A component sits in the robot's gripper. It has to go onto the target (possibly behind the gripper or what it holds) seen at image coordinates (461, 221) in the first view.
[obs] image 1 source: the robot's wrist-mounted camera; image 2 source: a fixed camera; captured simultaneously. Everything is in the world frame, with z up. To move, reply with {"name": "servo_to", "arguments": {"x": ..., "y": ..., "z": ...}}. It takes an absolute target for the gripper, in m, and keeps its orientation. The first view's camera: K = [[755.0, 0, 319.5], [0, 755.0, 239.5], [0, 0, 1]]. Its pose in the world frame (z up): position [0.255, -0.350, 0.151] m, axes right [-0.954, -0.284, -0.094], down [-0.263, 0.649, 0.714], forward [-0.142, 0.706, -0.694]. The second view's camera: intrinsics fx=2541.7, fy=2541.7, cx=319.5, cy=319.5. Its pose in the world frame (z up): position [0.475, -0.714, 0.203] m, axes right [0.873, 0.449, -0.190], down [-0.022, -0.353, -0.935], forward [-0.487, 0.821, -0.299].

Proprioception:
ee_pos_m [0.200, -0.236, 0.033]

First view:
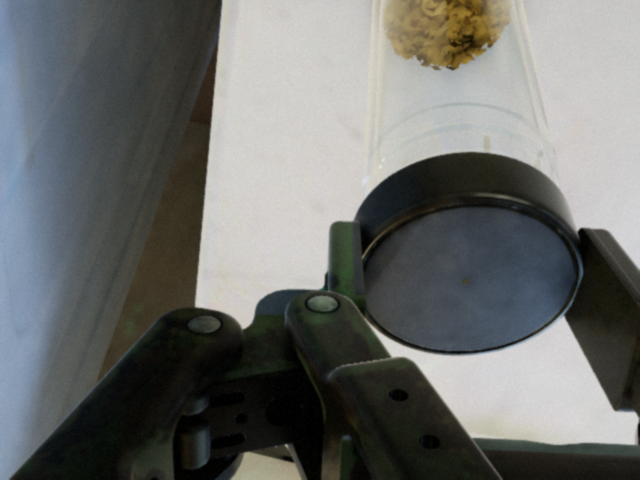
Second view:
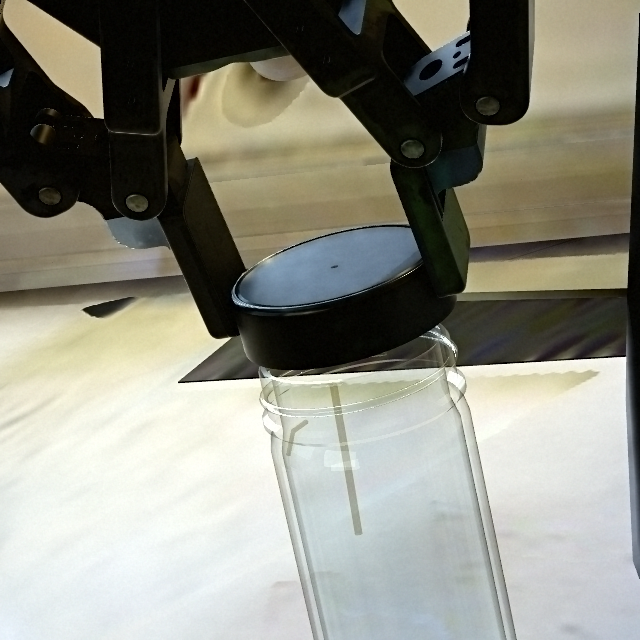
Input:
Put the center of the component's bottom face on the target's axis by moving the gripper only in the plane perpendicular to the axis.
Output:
{"name": "servo_to", "arguments": {"x": 0.200, "y": -0.236, "z": 0.033}}
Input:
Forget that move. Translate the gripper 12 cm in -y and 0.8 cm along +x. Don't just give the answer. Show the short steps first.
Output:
Now at [0.200, -0.236, 0.033]
Move by [0.008, -0.120, 0.000]
x: 0.200 + 0.008 = 0.208
y: -0.236 - 0.120 = -0.356
z: 0.033 + 0.000 = 0.033
Answer: {"name": "servo_to", "arguments": {"x": 0.208, "y": -0.356, "z": 0.033}}
